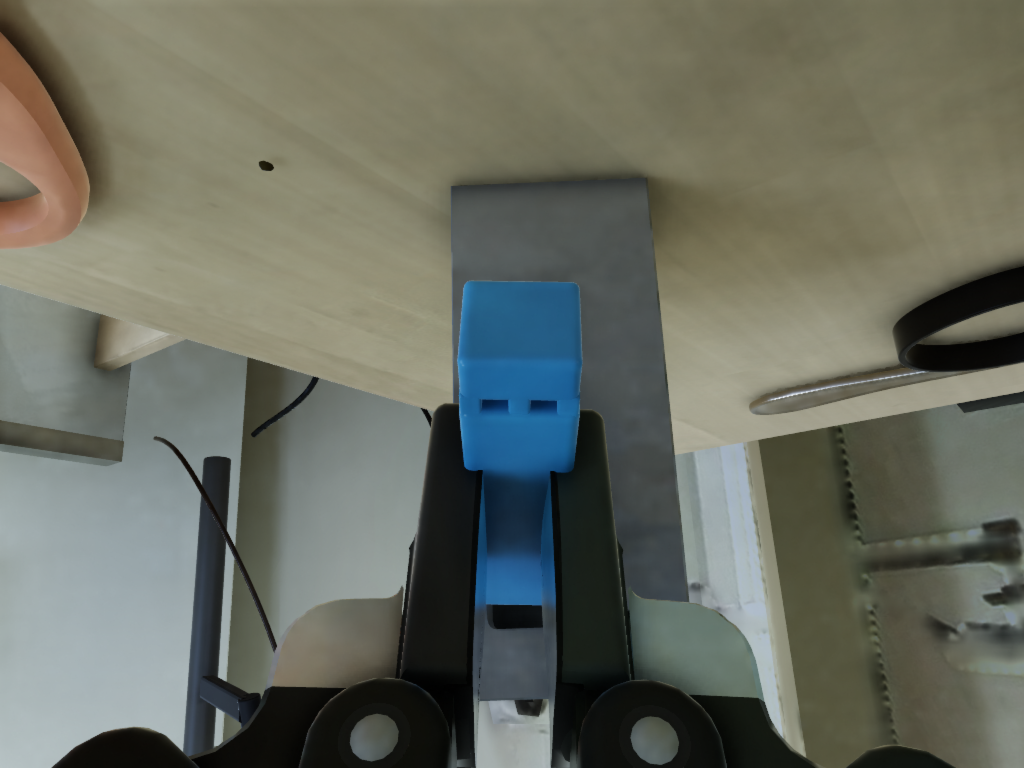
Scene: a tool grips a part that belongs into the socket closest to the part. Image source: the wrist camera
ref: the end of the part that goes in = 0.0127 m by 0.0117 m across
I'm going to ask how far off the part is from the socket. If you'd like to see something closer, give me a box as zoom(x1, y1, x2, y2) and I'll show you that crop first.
zoom(350, 400, 660, 710)
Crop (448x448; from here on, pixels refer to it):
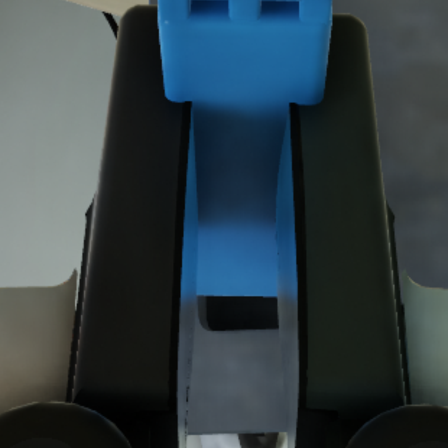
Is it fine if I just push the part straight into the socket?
No. Swing the part's back end 19° down in the image, pivoting on its leading end. Twist it 3° counterclockwise, as seen from its back end. Move the part 2.7 mm right. Then push it straight in.
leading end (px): [243, 250]
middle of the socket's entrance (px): [267, 259]
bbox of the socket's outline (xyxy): [195, 190, 342, 331]
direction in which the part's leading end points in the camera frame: [0.00, 0.60, 0.80]
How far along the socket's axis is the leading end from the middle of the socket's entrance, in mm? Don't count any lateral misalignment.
Unclear when looking along the axis: roughly 6 to 21 mm. A look from the side would help.
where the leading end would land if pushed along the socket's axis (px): [245, 258]
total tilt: 19°
